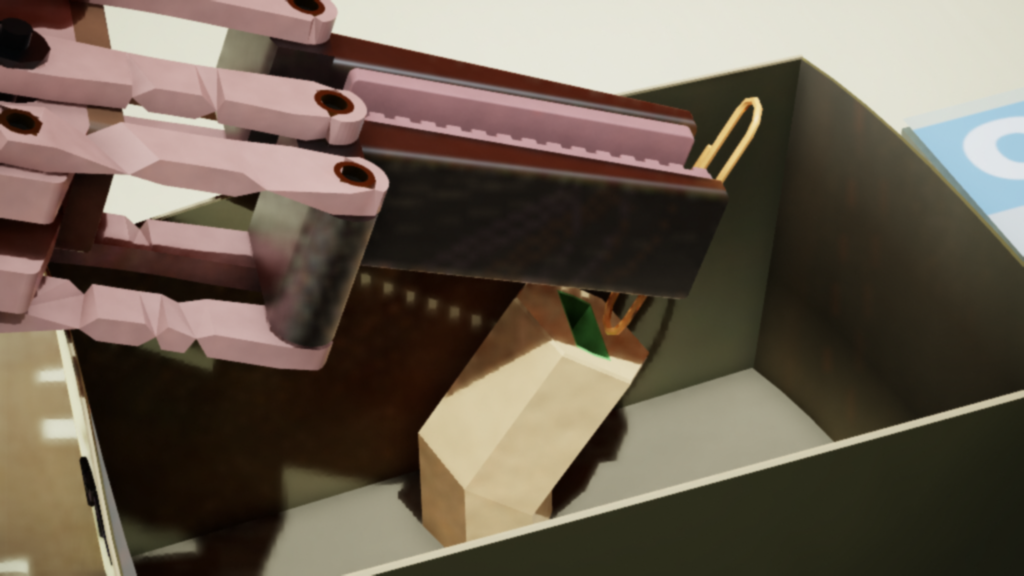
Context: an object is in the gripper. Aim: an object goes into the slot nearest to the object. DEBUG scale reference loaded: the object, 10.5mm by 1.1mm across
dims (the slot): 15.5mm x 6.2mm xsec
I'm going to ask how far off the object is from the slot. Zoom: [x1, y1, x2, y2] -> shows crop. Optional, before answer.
[530, 270, 700, 440]
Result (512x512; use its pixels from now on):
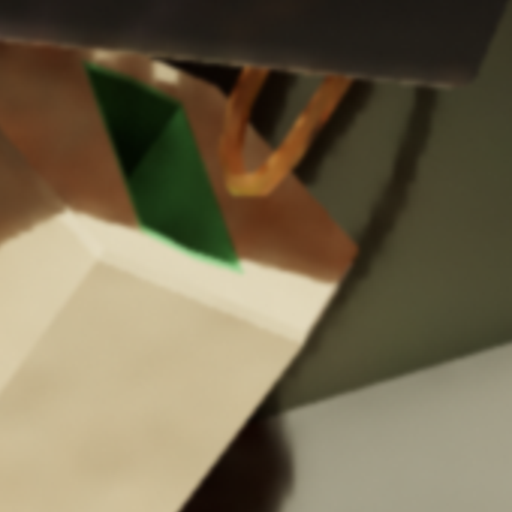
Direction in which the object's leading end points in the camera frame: [-0.48, 0.76, 0.44]
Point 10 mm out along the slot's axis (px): (263, 27)
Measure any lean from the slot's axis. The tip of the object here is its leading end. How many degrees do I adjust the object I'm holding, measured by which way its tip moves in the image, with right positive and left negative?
-3°
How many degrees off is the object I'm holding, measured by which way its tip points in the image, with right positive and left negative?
3°
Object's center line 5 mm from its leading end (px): (274, 106)
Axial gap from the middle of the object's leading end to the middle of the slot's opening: 2.1 mm
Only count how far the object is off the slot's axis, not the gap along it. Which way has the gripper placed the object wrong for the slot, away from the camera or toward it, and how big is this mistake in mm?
Toward the camera, 0.8 mm.
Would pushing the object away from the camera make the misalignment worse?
No
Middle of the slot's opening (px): (161, 166)
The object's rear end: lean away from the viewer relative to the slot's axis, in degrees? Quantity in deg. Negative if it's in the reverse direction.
-2
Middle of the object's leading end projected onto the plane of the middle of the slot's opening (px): (206, 206)
